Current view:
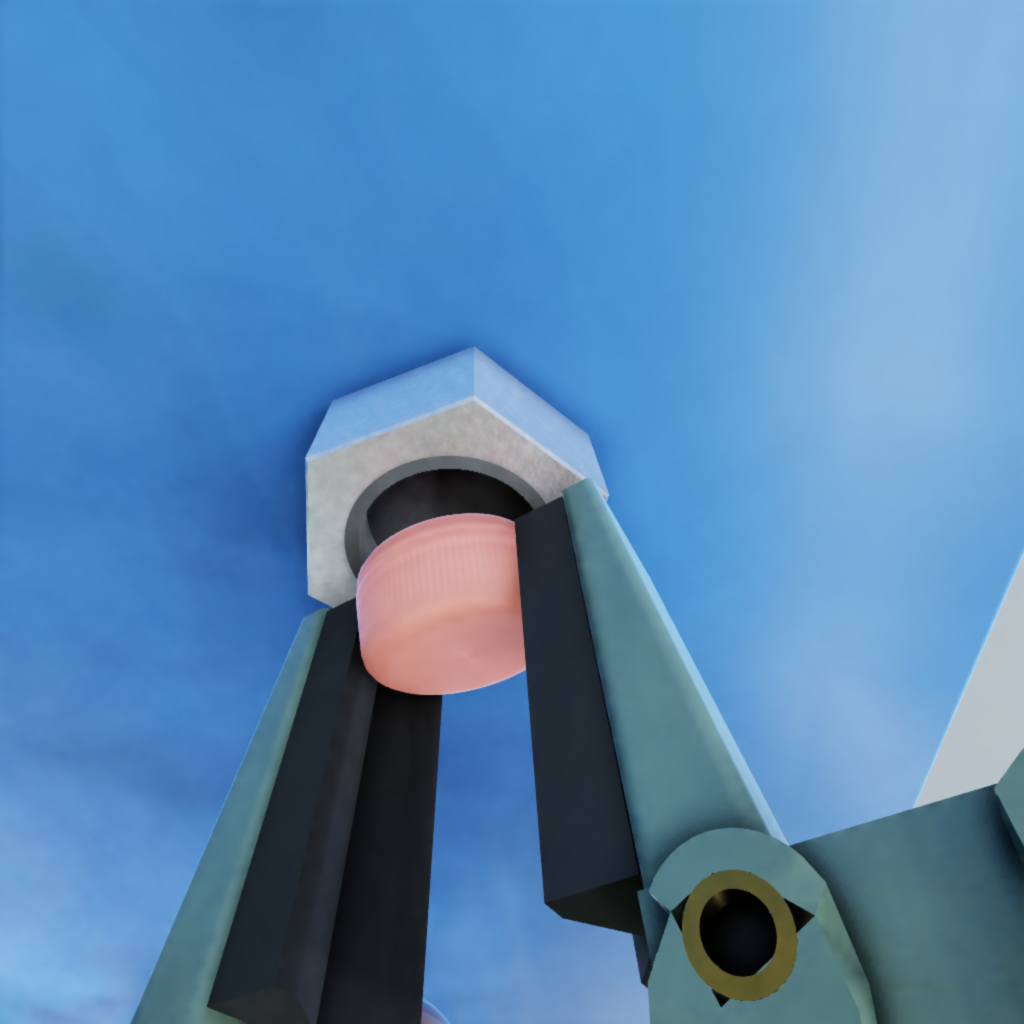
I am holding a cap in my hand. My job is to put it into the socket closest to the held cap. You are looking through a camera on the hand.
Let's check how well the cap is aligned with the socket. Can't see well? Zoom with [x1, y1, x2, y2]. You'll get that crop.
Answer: [280, 380, 640, 740]
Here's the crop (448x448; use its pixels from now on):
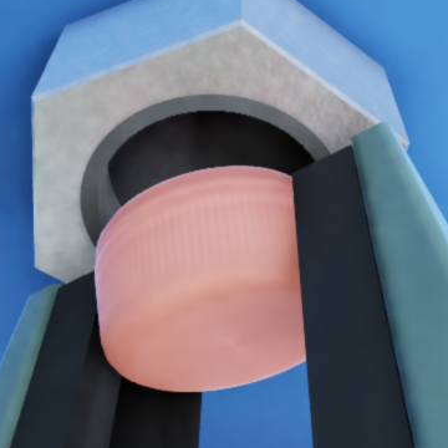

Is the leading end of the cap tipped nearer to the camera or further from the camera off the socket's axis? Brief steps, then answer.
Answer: If it were straight, the cap would be seen about 39° from end-on
It's seen about 57° from end-on
Its tail end leans 57 - 39 = 18° further from the camera, so its leading end points nearer to the camera
=> nearer

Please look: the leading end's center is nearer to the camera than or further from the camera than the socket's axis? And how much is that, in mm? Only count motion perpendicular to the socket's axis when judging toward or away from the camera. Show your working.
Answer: Leading end at (211, 232), socket at (214, 210)
Gap along the axis ≈ 7.2 mm
Pushed straight in, it lands at (213, 197)
Its miss has a component of 12.8 px nearer to the camera
Scale that way ≈ 6.16 px/mm
Offset = 12.8 / 6.16 = 2.1 mm
=> nearer, 2.1 mm

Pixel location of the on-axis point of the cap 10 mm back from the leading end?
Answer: (227, 304)

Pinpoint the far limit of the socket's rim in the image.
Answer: (210, 293)

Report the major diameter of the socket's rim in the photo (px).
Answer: 230 px

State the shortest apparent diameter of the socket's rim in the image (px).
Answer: 182 px

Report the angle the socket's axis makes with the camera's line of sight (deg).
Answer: 37°

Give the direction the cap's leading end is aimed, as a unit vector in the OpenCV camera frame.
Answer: [-0.24, -0.77, 0.59]

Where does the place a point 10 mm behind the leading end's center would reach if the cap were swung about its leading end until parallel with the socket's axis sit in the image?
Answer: (208, 289)
